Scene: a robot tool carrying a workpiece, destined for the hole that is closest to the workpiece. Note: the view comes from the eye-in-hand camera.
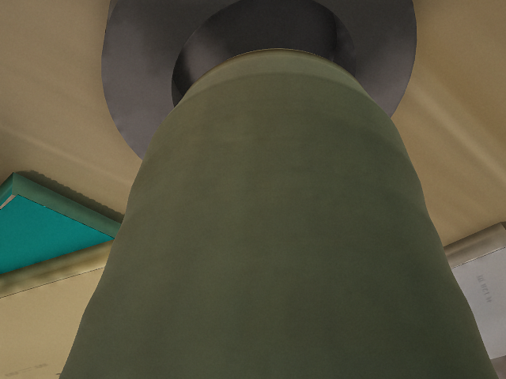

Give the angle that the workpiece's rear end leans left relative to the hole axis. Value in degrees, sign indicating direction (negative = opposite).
10.9
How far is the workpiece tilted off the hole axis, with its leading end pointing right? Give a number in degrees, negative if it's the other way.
10.9
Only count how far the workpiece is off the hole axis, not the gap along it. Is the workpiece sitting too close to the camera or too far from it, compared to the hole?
Too close
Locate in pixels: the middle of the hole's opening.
[265, 86]
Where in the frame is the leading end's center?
[272, 132]
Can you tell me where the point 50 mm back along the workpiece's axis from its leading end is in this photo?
[273, 257]
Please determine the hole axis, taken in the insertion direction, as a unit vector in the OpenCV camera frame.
[-0.17, -0.69, 0.71]
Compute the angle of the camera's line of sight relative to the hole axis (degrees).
33.0°
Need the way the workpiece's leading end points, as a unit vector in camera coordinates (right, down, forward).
[0.03, -0.71, 0.71]
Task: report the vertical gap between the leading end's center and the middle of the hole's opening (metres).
0.0394 m
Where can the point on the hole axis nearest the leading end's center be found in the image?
[287, 147]
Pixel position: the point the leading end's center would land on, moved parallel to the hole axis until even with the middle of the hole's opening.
[252, 71]
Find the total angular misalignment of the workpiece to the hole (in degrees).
11.2°
